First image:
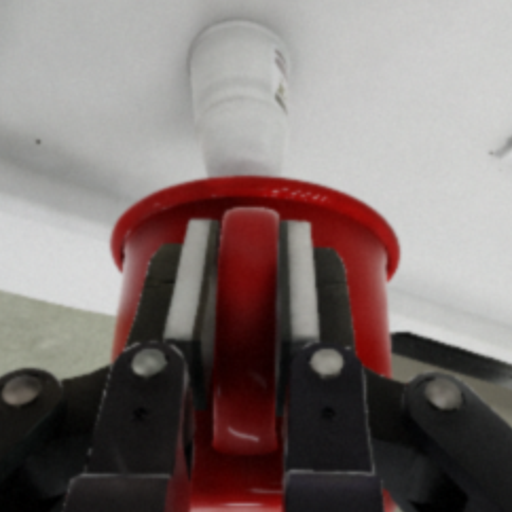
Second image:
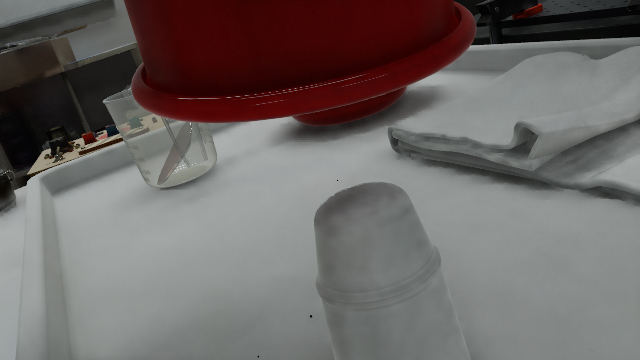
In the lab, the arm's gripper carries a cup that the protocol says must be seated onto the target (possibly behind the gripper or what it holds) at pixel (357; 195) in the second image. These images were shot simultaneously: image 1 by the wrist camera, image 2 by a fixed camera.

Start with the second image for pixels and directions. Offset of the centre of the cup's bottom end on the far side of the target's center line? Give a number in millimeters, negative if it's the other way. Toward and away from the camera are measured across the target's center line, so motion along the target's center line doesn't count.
6.8

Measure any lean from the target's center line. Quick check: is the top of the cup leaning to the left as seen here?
No.

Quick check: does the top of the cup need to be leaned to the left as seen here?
Yes.

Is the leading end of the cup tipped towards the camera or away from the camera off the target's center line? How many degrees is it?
8.9° away

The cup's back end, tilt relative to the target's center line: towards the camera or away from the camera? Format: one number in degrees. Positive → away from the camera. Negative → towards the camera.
-8.9

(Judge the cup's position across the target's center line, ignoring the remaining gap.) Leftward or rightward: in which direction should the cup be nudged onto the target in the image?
Rightward
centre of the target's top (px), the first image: (244, 179)
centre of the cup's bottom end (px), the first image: (257, 252)
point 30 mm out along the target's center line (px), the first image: (246, 241)
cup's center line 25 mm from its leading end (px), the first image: (254, 324)
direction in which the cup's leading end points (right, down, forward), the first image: [0.00, -0.87, 0.49]
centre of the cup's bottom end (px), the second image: (303, 57)
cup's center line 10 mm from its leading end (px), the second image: (296, 21)
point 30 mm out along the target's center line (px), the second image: (328, 94)
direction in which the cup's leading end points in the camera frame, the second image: [0.17, 0.87, 0.46]
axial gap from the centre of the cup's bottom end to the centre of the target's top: 40.5 mm
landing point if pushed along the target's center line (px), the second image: (342, 191)
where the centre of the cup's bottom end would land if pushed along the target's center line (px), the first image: (253, 165)

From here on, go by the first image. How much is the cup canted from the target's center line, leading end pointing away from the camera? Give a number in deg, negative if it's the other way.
-9.6

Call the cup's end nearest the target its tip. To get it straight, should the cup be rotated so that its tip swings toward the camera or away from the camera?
Away from the camera

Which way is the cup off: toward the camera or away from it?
Toward the camera, 7.1 mm.

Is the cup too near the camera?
Yes
